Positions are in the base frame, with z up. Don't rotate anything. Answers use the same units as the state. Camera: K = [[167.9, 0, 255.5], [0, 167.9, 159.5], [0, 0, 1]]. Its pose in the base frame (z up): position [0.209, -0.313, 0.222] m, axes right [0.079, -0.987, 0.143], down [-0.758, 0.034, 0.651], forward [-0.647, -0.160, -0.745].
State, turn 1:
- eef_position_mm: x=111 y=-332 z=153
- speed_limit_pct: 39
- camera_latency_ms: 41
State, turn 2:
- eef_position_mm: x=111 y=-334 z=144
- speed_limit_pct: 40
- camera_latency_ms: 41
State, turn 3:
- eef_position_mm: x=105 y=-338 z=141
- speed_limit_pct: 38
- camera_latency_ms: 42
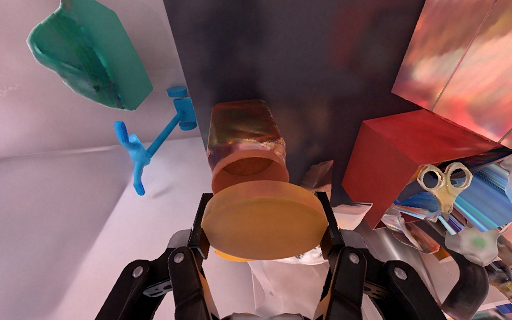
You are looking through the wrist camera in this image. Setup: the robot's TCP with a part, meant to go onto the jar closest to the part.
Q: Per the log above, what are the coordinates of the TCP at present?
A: x=105 y=-338 z=141
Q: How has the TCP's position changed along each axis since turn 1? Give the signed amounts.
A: x=-6 y=-6 z=-12
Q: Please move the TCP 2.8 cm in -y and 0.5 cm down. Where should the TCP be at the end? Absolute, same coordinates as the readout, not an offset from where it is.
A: x=105 y=-366 z=136
